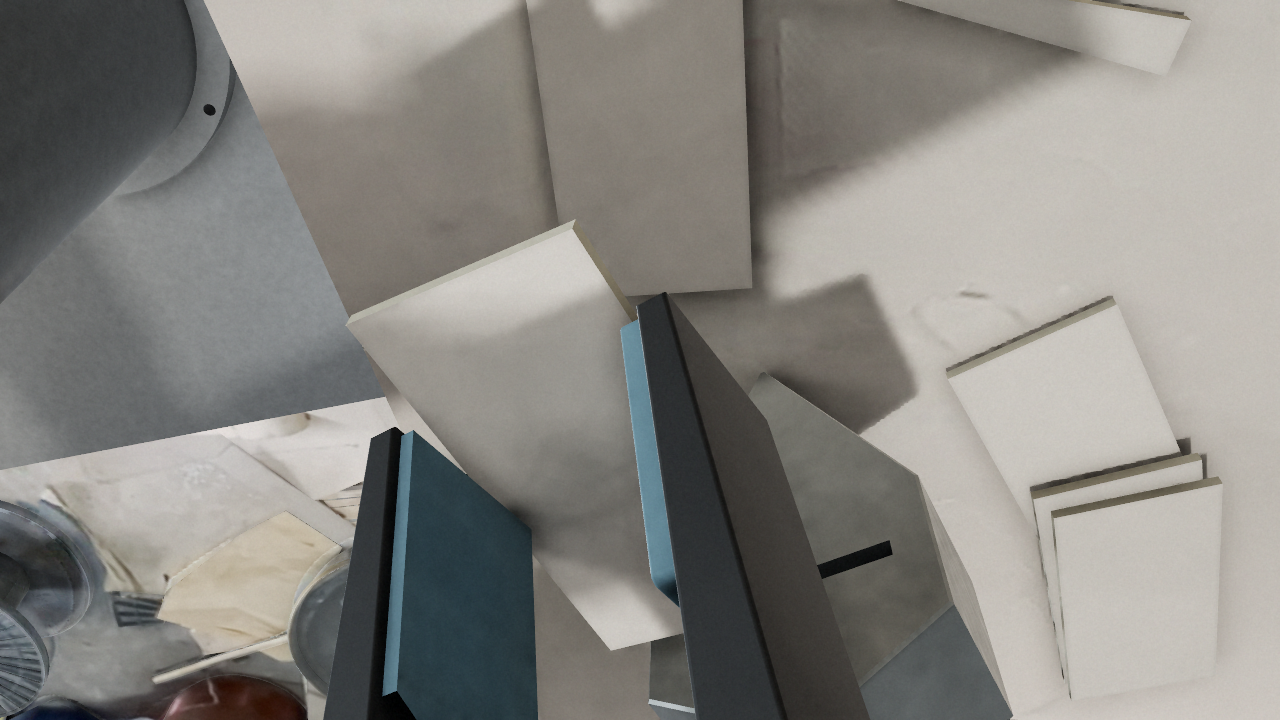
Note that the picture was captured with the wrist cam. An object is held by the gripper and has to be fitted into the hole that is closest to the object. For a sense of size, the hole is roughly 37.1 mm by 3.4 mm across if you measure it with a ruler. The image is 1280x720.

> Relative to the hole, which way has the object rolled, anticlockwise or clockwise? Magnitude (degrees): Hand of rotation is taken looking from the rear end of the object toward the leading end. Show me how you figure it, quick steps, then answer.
Across its leading end, its midline runs from (611, 644) to (812, 596)
Matched to the hole, that would run from (610, 655) to (812, 585)
So it's rolled about 7° clockwise
So: 7° clockwise
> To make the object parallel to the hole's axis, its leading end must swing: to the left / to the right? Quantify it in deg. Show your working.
Leading end at (708, 621)
50 mm back along its center line: (545, 397)
If it were straight, that would be at (547, 394)
The difference has a component of 3.8 px to the left
At about 7.27 px/mm, that's 3.8 / 7.27 = 0.5 mm
Its rear end leans asin(0.5 / 50) = 1° that way, so its leading end points to the right
So: 1° left
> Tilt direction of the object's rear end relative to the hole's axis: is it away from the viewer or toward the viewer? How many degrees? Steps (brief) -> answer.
Leading end at (708, 621)
50 mm back along its center line: (545, 397)
If it were straight, that would be at (547, 394)
The difference has a component of 0.8 px toward the viewer
At about 3.34 px/mm, that's 0.8 / 3.34 = 0.2 mm
Its rear end leans asin(0.2 / 50) = 0° that way
So: 0°
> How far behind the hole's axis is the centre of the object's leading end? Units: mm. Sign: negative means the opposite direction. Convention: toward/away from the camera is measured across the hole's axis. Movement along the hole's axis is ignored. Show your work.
Leading end at (708, 621), hole at (785, 583)
Gap along the axis ≈ 5.8 mm
Pushed straight in, it lands at (724, 643)
Its miss has a component of 14.8 px toward the viewer
Scale that way ≈ 4.26 px/mm
Offset = 14.8 / 4.26 = 3.5 mm
So: -3.5
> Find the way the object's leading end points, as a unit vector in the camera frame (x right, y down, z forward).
[0.48, 0.73, 0.48]
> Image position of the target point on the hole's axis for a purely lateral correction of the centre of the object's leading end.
(770, 561)
